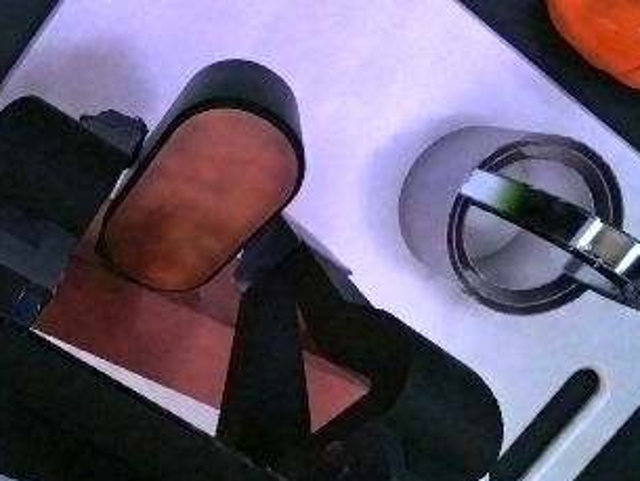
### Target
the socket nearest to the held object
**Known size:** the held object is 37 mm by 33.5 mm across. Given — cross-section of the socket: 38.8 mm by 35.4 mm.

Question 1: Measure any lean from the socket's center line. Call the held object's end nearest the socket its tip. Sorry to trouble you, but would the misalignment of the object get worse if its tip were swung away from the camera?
Yes
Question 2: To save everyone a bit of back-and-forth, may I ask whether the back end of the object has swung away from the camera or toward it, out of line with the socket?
Toward
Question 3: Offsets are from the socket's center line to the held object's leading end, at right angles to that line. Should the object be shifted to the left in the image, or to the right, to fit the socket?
It should be shifted to the right.
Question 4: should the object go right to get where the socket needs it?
yes
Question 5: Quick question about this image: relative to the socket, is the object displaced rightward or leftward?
It's displaced leftward.
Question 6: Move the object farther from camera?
Yes
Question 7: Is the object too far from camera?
No
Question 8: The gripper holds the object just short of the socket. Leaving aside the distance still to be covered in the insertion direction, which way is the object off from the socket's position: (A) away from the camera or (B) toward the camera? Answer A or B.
B
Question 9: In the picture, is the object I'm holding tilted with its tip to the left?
Yes
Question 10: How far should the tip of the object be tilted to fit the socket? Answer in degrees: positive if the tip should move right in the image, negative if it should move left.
+10°
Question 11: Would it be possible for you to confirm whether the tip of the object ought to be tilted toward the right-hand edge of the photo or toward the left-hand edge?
It ought to be tilted toward the right-hand edge.
